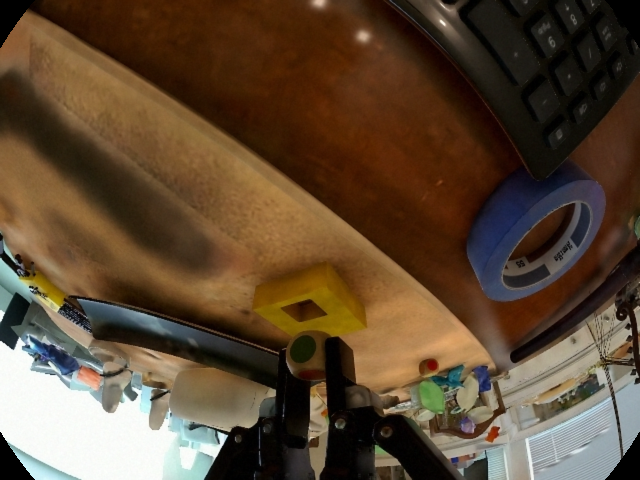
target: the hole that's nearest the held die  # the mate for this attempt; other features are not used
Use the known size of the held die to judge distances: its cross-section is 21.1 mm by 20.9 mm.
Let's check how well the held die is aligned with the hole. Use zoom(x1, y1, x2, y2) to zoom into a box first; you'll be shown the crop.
zoom(210, 230, 390, 410)
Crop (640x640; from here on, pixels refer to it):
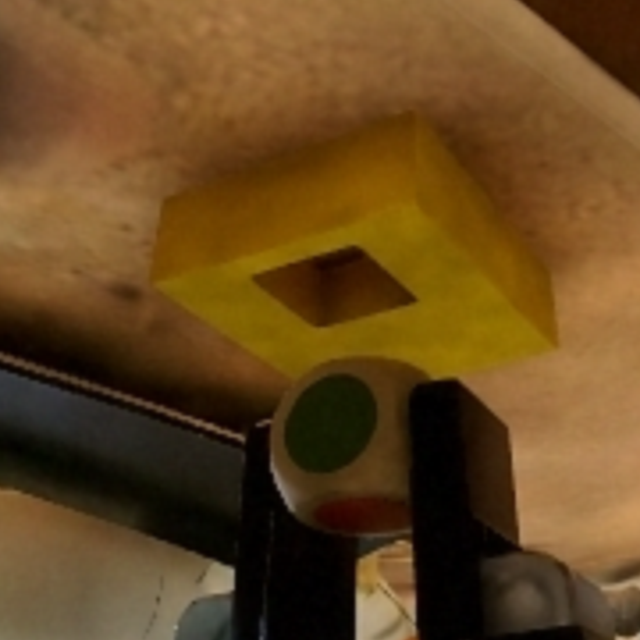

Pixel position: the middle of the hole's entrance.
(334, 290)

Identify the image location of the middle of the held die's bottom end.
(367, 386)

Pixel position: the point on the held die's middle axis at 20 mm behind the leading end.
(366, 508)

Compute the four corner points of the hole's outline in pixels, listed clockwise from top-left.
(245, 276), (356, 243), (421, 301), (316, 329)

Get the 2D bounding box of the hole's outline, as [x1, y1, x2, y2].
[245, 243, 421, 329]

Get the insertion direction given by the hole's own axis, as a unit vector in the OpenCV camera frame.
[-0.01, -0.70, 0.72]

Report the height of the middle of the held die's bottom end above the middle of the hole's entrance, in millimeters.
23 mm

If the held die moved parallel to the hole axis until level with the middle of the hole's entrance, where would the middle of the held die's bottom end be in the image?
(368, 259)

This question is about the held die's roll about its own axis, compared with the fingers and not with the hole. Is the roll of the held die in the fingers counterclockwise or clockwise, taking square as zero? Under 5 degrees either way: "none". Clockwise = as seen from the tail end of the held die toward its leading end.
none

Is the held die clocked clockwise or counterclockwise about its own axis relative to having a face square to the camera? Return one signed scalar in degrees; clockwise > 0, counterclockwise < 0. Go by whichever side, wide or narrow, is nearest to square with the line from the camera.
-29

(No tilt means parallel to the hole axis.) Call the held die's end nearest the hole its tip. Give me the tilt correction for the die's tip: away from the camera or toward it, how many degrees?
Toward the camera, 4°

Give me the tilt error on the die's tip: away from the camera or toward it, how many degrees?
Away from the camera, 4°

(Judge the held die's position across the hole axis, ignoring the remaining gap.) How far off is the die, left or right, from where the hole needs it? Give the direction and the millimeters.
5 mm right

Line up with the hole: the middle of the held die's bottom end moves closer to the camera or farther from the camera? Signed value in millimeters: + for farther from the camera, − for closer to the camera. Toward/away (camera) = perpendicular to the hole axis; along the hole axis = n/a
11

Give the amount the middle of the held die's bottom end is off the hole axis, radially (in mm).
12 mm
